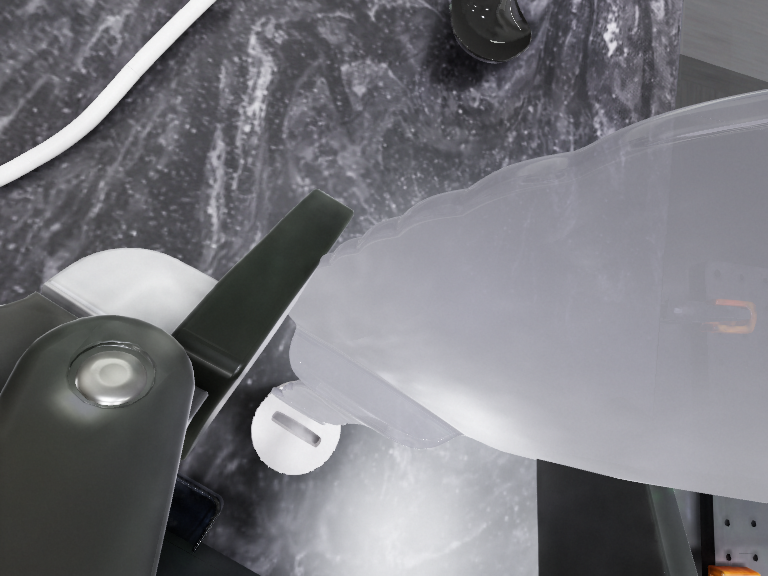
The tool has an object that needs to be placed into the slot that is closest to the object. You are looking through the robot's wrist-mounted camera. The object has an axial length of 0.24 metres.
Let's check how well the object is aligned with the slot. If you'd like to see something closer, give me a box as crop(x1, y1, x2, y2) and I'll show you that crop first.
crop(250, 330, 390, 470)
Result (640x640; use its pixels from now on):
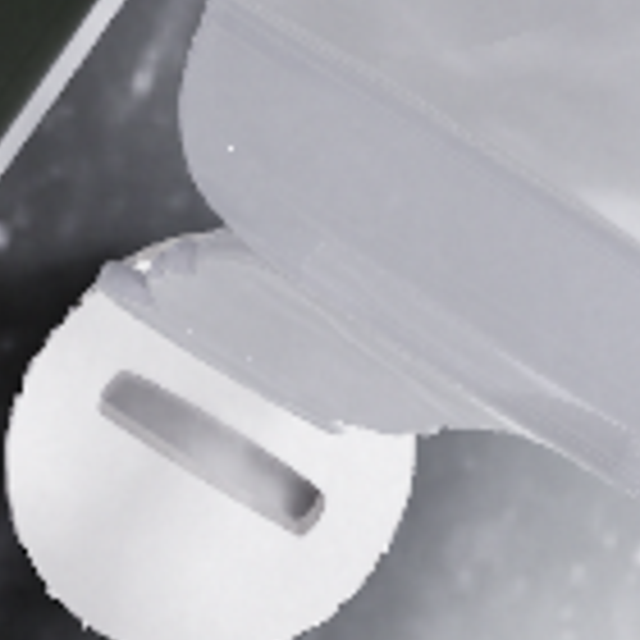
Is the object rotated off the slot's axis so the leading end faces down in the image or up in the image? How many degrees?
down, 6 degrees
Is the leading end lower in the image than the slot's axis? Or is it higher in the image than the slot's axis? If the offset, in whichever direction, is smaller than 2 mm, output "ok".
higher
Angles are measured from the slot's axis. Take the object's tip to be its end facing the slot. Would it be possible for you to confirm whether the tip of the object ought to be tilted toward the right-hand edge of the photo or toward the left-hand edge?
It ought to be tilted toward the right-hand edge.
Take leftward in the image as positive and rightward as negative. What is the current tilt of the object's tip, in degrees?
9°
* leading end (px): (202, 345)
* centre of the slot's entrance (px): (213, 451)
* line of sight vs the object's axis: 9 degrees
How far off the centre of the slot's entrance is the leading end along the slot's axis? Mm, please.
Unclear when looking along the axis: roughly 0 to 4 mm. A side view would settle it.
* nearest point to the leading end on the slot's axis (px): (213, 453)
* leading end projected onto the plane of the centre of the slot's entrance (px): (202, 344)
